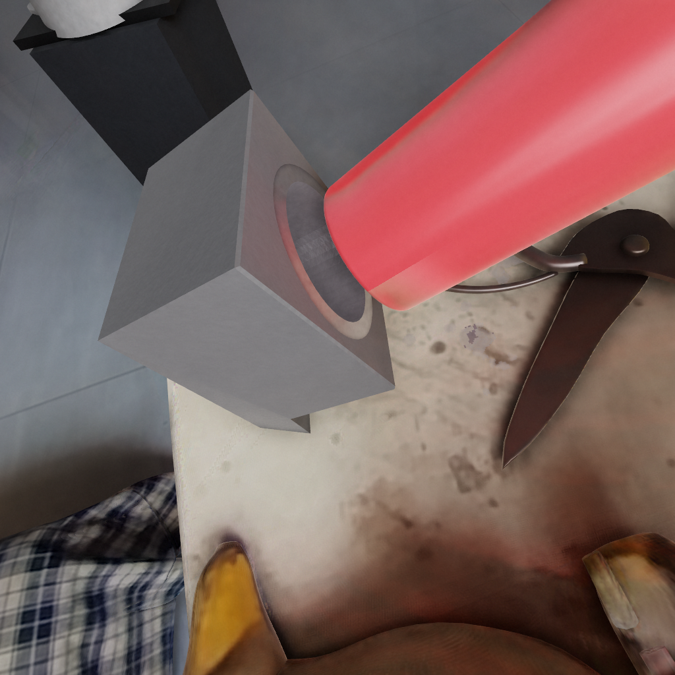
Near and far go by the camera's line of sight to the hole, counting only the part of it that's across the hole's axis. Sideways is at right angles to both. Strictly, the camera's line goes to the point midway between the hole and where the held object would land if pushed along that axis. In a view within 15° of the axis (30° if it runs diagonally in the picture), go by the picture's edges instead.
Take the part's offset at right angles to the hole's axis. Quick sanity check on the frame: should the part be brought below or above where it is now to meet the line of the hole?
Above
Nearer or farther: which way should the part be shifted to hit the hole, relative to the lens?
Nearer
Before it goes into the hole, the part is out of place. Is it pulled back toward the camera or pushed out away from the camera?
Pushed out
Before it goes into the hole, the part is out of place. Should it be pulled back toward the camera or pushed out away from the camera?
Pulled back
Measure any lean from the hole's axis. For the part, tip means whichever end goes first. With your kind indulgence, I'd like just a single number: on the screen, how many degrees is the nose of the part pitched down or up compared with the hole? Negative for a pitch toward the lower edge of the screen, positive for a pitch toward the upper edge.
-9°
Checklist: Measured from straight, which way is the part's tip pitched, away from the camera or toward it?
The tip is pitched 7° away from the camera.
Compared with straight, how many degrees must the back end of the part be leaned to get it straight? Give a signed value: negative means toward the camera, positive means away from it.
+7°
